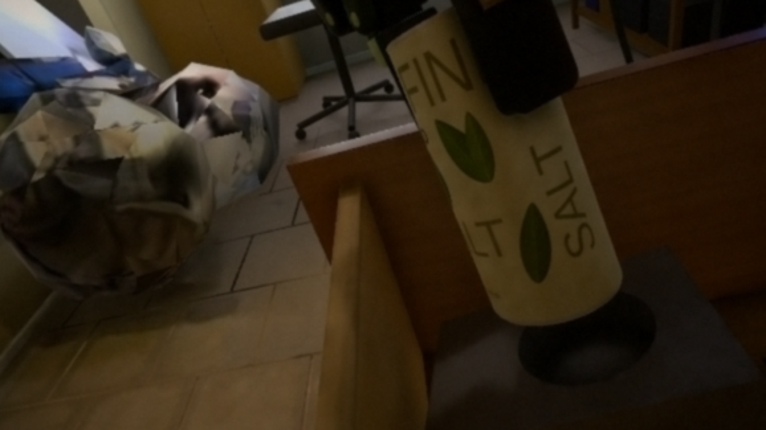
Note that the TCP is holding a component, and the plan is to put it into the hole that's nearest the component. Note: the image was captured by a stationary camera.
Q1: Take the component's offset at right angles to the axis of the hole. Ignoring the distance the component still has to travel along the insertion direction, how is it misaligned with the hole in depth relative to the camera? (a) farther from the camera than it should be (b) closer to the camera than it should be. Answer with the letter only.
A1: b
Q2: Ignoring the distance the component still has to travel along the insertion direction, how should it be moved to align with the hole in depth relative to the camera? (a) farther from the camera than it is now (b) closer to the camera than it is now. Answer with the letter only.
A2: a
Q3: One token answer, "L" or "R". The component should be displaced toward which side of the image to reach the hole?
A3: R
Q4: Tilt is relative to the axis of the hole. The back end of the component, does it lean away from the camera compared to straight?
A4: Yes
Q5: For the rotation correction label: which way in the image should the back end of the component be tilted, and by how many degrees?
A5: Left, 6°
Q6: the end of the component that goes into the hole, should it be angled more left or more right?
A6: right
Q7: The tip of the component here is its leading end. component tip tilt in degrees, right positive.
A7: -6
